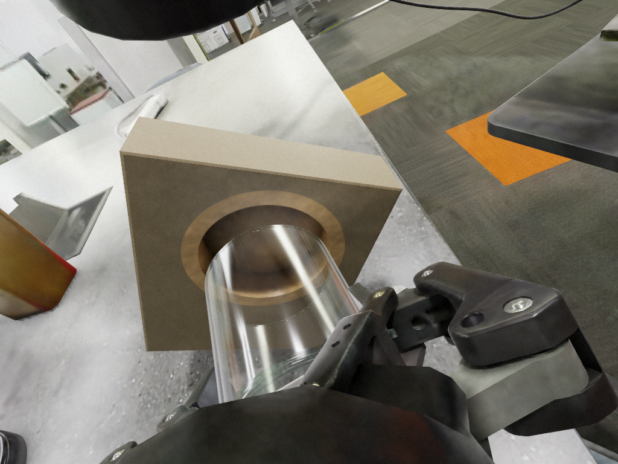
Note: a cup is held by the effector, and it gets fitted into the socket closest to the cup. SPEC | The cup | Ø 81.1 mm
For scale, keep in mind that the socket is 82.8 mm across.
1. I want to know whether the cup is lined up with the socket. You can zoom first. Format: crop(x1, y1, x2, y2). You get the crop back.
crop(90, 124, 430, 464)
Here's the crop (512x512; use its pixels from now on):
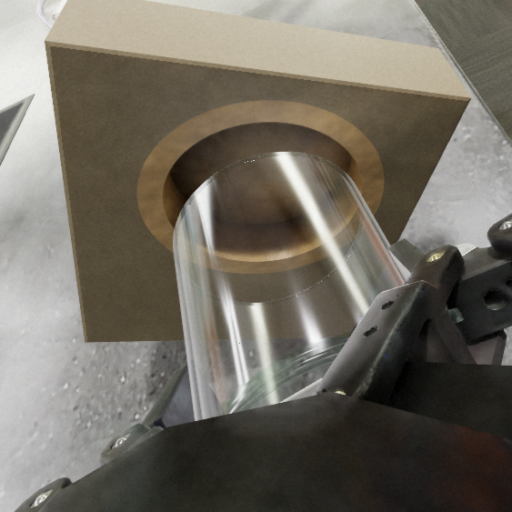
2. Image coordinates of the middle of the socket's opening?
(266, 200)
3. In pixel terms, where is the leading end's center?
(273, 233)
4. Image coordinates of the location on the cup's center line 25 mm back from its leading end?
(287, 274)
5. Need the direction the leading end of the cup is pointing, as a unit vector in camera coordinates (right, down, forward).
[-0.31, -0.51, 0.80]
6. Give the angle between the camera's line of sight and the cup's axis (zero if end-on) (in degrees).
41
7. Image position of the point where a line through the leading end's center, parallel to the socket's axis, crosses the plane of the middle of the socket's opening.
(271, 217)
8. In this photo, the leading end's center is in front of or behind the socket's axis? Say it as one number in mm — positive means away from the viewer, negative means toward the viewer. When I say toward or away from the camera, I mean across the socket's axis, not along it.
+11.0
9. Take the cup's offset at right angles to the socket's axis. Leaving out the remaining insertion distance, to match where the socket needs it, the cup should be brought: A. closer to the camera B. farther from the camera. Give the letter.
A
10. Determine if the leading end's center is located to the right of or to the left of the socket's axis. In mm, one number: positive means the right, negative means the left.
+1.6
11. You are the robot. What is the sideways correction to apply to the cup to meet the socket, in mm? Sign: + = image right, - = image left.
-1.6 mm
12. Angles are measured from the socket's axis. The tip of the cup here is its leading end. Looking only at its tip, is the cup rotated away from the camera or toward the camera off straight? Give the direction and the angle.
Away from the camera, 10°
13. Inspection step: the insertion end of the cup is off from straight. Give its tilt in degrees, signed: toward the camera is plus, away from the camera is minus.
-10°
